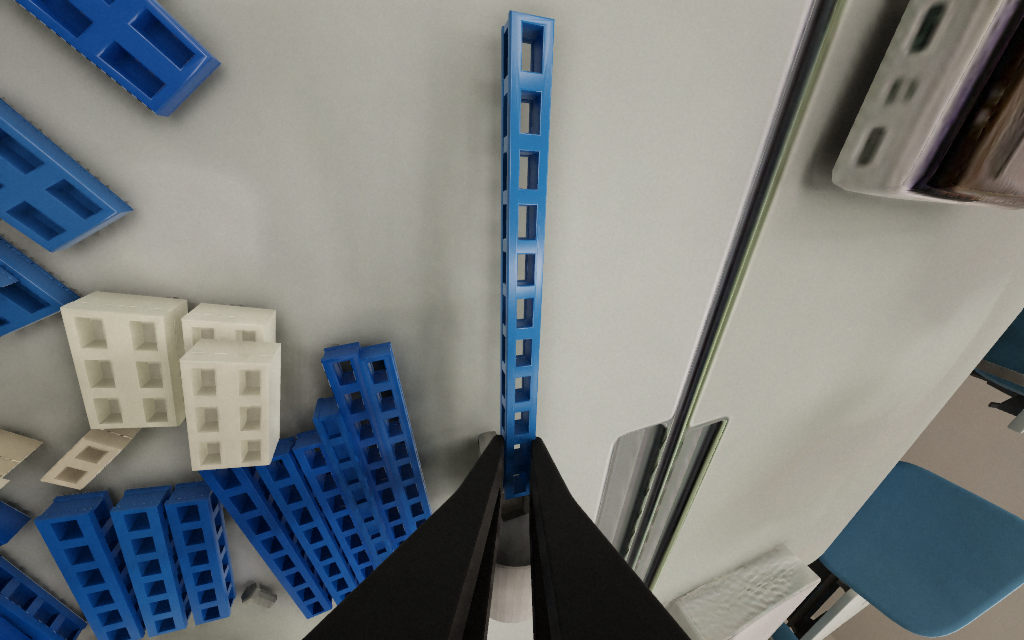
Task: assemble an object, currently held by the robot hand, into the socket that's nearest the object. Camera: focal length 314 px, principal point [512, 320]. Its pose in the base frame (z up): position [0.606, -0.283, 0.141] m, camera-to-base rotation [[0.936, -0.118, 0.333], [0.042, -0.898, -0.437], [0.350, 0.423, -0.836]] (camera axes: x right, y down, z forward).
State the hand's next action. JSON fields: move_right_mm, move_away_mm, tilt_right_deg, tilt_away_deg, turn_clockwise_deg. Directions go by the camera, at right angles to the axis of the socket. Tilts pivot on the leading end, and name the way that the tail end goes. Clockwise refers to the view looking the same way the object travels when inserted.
{"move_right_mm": -0.2, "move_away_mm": -2.7, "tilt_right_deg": 2, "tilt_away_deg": -7, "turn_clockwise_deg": -4}
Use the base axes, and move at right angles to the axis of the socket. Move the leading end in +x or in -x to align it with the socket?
-x
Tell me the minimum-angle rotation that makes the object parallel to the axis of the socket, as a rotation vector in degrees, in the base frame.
[8, 0, 1]
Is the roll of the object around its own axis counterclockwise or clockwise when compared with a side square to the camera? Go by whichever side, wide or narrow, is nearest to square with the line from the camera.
Counterclockwise
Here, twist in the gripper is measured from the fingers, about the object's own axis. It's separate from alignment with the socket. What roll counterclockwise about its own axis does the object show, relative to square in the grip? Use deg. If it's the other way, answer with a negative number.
19.4
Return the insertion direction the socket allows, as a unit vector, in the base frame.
[0.00, -1.00, 0.00]
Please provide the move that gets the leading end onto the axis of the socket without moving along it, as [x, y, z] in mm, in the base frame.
[-1.3, 0.0, 2.4]
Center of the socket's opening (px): [514, 503]
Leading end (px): [516, 488]
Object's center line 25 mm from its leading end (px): [517, 426]
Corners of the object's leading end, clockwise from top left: [499, 482], [525, 476], [533, 494], [505, 500]
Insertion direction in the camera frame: [-0.04, 0.90, 0.44]
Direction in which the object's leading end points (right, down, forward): [-0.01, 0.95, 0.32]
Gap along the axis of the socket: 4.2 mm
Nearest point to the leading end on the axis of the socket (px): [515, 495]
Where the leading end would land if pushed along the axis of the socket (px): [515, 496]
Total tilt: 7.7 degrees
